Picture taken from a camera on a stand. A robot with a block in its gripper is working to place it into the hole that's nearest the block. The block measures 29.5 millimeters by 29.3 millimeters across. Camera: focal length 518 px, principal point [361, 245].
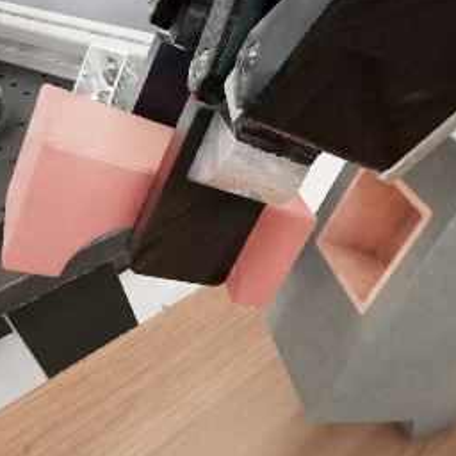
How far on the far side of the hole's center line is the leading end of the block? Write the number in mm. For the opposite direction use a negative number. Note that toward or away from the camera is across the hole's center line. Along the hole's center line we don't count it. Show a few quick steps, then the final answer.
Leading end at [274, 235], hole at [366, 229]
Gap along the axis ≈ 25.4 mm
Pushed straight in, it lands at [345, 253]
Its miss has a component of 14.4 px farther from the camera
Scale that way ≈ 2.08 px/mm
Offset = 14.4 / 2.08 = 6.9 mm
=> 6.9
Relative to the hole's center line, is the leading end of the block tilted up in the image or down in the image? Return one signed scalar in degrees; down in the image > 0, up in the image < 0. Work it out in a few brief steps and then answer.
Leading end at [274, 235]
50 mm back along its center line: [76, 185]
If it were straight, that would be at [76, 185]
The difference has a component of 0.5 px down in the image
At about 4.67 px/mm, that's 0.5 / 4.67 = 0.1 mm
Its back end leans asin(0.1 / 50) = 0° that way
=> 0
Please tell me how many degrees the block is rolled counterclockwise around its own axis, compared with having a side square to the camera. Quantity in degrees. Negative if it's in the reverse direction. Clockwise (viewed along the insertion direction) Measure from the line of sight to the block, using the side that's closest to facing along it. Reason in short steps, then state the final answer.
Across its leading end, its midline runs from [251, 276] to [299, 190]
Square to the camera, that would run from [261, 287] to [288, 183]
So it's rolled about 28° clockwise
=> -28
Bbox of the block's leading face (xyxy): [238, 165, 320, 310]
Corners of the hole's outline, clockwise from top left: [371, 159], [423, 215], [362, 304], [320, 240]
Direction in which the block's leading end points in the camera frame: [0.75, 0.20, 0.64]
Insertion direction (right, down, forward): [0.74, 0.20, 0.64]
